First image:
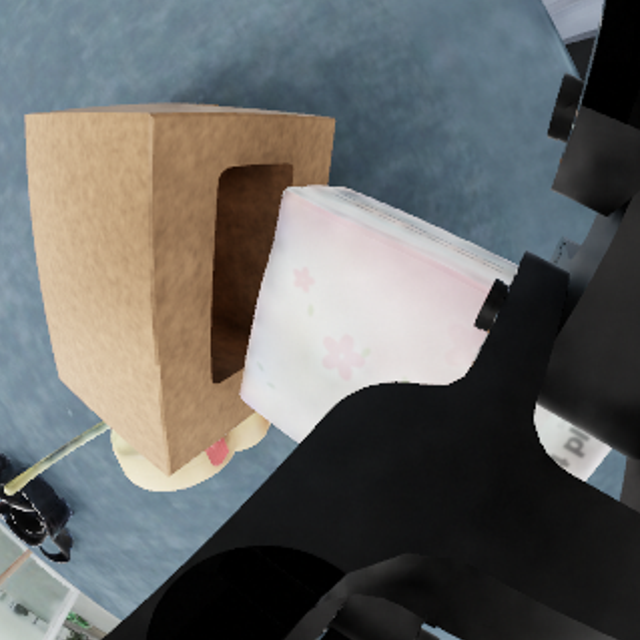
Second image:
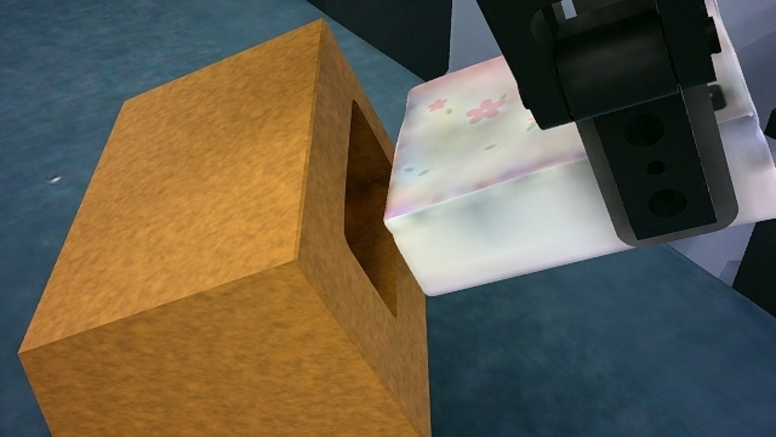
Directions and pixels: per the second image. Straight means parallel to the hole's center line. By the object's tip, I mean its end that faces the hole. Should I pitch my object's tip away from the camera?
No.

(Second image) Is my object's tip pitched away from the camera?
Yes.

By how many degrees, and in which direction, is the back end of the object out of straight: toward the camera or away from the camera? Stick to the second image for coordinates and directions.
7°, toward the camera

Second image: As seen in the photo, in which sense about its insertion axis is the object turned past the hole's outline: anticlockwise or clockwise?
clockwise

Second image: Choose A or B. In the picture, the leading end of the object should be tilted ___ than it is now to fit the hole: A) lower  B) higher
A

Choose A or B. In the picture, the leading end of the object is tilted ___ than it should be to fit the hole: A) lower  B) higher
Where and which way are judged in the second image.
B
